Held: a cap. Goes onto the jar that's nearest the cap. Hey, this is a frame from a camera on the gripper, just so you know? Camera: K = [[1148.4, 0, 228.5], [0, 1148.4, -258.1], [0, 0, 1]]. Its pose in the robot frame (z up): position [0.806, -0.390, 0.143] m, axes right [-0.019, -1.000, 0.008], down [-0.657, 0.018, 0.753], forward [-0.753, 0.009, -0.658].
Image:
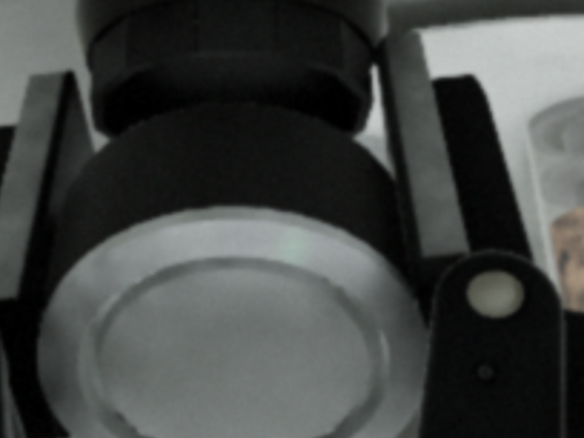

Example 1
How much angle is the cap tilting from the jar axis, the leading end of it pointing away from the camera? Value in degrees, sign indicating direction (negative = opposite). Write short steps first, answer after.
If it were straight, the cap would be seen about 72° from end-on
It's seen about 47° from end-on
Its rear end leans 72 - 47 = 25° toward the camera, so its leading end points away from the camera
So: 25
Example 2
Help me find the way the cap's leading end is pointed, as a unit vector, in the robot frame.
[-0.43, 0.00, -0.90]
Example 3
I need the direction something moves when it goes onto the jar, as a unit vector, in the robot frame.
[0.00, 0.00, -1.00]
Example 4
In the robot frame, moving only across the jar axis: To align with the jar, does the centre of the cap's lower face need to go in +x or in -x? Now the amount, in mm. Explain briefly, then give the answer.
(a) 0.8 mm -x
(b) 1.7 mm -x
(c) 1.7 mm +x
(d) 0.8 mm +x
Move right ≈ -0.2 mm, along [-0.01, -1.00, 0.00]
Move away from the camera ≈ -1.7 mm, along [-1.00, 0.01, 0.00]
x: -0.2 × -0.01 + -1.7 × -1.0 = 1.7 mm
So: c
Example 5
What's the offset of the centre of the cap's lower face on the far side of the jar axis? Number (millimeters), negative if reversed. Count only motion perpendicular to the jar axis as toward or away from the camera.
1.7
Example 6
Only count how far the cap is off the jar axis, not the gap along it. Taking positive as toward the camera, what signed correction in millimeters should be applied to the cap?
+1.7 mm
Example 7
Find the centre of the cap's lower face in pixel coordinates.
(233, 240)
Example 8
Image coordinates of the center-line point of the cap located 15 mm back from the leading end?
(233, 354)
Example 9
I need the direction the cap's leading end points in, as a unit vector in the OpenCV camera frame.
[0.00, -0.40, 0.92]
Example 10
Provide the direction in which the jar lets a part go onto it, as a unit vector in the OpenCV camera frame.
[-0.01, -0.75, 0.66]
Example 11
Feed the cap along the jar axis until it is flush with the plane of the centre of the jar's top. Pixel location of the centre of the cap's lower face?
(232, 120)
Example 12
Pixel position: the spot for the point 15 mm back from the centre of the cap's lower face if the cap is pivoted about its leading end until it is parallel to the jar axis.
(235, 384)
